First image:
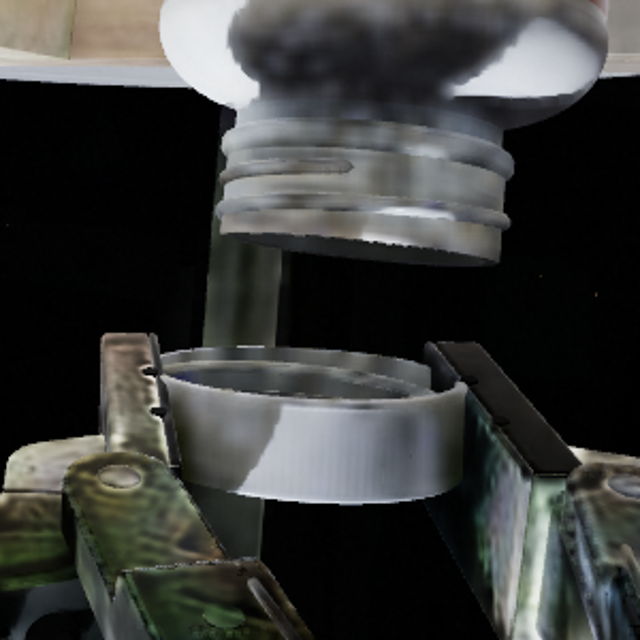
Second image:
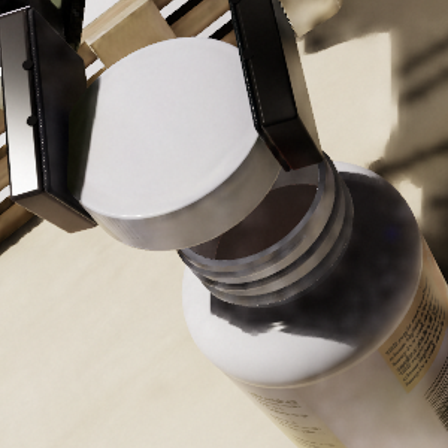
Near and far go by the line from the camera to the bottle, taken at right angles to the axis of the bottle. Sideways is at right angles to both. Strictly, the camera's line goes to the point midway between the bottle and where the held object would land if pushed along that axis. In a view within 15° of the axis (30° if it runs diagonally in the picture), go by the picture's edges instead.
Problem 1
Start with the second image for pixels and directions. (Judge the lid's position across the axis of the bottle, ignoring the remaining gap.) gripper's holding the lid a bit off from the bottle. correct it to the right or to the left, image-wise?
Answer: to the right
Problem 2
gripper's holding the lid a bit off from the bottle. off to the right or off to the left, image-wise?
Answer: to the left
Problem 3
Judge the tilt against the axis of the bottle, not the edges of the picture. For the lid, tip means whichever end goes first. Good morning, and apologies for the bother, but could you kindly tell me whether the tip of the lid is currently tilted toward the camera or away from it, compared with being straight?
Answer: Away
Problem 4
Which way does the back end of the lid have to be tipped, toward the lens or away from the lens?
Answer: Away from the lens
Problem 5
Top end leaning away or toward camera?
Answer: toward
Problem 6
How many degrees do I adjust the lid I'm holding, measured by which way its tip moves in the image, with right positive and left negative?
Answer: 2.2°
